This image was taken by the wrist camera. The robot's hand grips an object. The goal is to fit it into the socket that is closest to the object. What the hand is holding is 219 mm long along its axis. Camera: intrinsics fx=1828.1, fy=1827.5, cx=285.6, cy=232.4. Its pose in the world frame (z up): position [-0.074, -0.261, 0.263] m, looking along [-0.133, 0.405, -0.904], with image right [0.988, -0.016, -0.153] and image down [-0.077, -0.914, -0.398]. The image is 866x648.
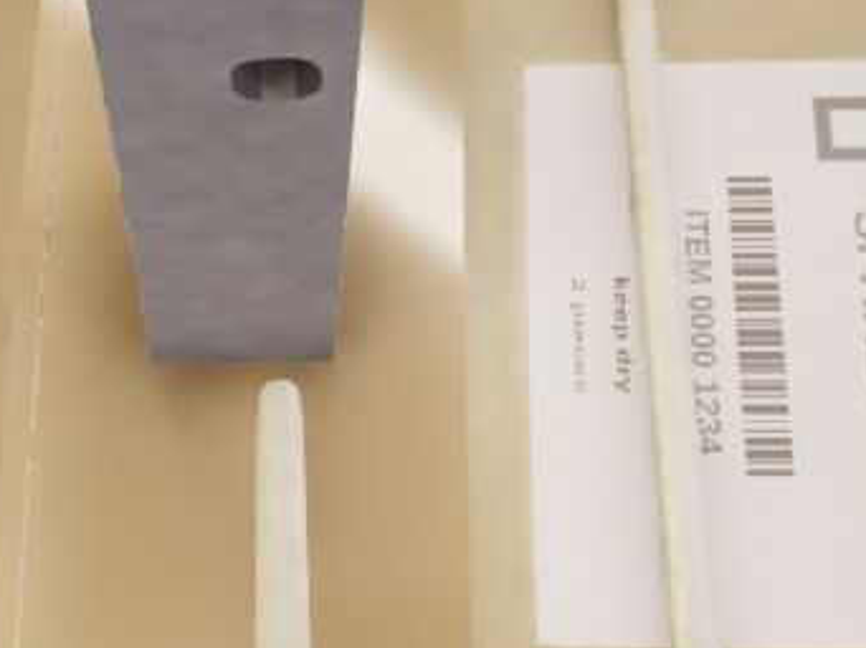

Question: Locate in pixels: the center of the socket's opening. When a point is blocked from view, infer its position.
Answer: (276,79)
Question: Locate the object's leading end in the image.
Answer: (279,386)
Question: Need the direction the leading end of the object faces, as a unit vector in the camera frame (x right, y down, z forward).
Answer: [-0.01, -0.78, 0.63]
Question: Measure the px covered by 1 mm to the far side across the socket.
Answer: 5.5
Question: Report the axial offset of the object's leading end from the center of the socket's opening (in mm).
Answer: 29.2 mm
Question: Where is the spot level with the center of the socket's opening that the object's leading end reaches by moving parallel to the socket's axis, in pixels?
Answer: (274,70)
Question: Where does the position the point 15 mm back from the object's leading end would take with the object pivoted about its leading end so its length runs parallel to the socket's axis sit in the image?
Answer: (282,570)
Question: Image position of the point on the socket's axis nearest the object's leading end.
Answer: (281,394)
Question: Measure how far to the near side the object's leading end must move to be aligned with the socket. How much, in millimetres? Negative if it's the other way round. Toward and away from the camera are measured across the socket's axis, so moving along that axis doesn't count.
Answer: -1.8
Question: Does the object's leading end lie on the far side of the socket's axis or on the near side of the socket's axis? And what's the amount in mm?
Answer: Near side, 1.8 mm
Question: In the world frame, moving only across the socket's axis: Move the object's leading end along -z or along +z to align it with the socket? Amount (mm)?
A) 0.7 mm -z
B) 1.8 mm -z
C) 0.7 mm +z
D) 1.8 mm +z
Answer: B
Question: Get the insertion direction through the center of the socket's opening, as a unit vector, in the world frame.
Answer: [0.00, 1.00, 0.00]
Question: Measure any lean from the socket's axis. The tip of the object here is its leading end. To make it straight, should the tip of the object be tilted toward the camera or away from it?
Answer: The tip should be tilted 15° toward the camera.
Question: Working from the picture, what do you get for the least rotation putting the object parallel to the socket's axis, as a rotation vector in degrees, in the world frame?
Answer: [15, 0, -2]
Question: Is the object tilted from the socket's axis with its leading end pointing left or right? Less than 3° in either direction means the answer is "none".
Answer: none
